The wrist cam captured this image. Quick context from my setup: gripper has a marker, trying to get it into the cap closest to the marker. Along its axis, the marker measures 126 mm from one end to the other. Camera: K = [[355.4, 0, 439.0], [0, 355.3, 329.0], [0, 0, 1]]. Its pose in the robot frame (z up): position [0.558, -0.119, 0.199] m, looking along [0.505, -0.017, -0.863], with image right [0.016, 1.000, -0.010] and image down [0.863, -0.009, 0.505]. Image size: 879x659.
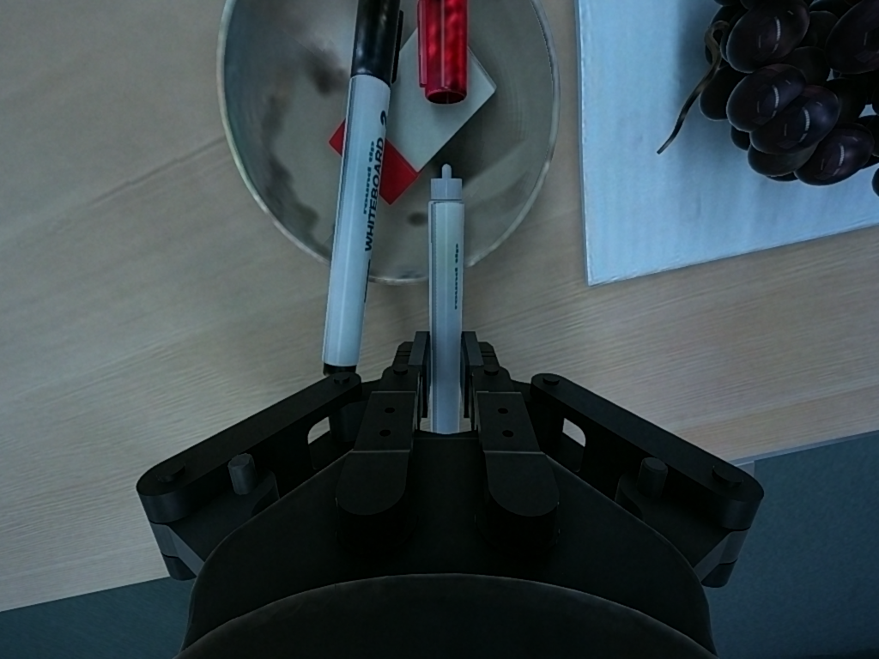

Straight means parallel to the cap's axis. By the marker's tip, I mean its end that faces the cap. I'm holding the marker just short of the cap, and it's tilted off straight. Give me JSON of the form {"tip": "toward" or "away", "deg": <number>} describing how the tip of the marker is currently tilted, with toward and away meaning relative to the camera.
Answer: {"tip": "toward", "deg": 4}
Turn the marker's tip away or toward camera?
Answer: away
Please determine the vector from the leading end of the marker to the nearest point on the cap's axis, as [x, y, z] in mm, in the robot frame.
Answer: [0.5, -0.1, -2.1]
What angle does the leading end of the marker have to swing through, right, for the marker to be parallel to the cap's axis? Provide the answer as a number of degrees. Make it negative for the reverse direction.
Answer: -1
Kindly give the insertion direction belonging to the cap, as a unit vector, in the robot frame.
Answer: [-0.97, 0.00, -0.24]
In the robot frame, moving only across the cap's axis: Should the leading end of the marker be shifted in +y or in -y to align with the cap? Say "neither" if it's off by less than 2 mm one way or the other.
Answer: neither
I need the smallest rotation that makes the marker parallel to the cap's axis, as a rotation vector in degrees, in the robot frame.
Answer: [0, -4, 1]
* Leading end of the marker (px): (446, 164)
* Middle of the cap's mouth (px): (445, 98)
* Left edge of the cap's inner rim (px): (427, 98)
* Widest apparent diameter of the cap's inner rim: 36 px
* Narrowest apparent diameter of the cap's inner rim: 12 px
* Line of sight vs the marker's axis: 86°
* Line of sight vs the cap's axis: 74°
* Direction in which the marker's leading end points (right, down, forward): [0.00, -0.94, -0.35]
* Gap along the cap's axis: 21.7 mm
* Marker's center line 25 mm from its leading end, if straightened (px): (447, 234)
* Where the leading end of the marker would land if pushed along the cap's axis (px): (446, 96)
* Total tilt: 4°
